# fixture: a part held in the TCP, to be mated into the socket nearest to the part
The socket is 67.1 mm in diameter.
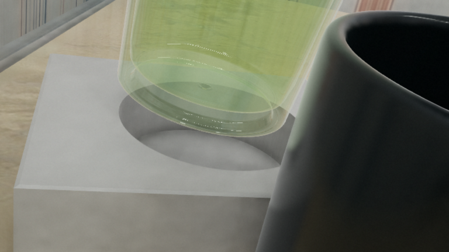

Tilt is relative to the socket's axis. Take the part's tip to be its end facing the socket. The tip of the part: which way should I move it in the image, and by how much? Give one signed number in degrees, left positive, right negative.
-6°
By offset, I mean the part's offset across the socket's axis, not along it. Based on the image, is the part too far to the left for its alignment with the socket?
Yes
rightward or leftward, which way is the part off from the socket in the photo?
leftward
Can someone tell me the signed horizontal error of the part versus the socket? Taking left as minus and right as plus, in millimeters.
-5.8 mm
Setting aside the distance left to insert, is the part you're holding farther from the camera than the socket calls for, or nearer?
Farther
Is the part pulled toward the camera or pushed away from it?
pushed
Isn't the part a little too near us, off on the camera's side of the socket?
No
